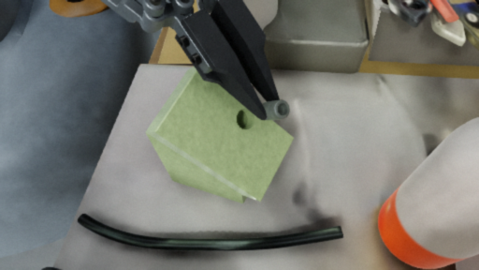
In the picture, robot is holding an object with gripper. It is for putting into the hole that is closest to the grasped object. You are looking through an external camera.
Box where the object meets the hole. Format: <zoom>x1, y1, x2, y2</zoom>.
<zoom>210, 40, 310, 140</zoom>
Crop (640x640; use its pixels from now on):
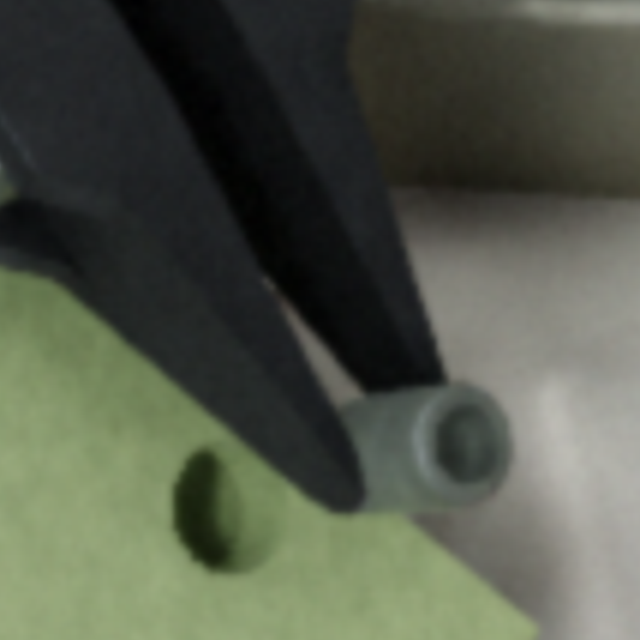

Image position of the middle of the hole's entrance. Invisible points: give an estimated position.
(231, 507)

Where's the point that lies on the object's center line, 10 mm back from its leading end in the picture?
(431, 449)

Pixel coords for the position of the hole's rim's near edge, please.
(172, 514)

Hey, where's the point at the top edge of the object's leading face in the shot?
(355, 397)

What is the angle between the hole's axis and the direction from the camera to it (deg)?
29°

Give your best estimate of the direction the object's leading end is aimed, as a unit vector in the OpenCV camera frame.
[-0.47, -0.01, 0.88]

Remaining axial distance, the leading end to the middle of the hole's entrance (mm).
18.7 mm

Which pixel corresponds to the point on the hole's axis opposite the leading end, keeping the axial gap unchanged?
(342, 496)

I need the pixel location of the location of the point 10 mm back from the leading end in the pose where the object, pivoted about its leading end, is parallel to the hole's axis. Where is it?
(430, 447)

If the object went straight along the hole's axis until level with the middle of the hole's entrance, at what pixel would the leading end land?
(249, 470)

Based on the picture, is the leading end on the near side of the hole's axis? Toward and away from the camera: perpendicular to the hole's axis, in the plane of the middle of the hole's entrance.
no

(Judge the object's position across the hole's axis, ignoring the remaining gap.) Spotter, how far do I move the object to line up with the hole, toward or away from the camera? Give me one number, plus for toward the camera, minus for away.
+2.2 mm
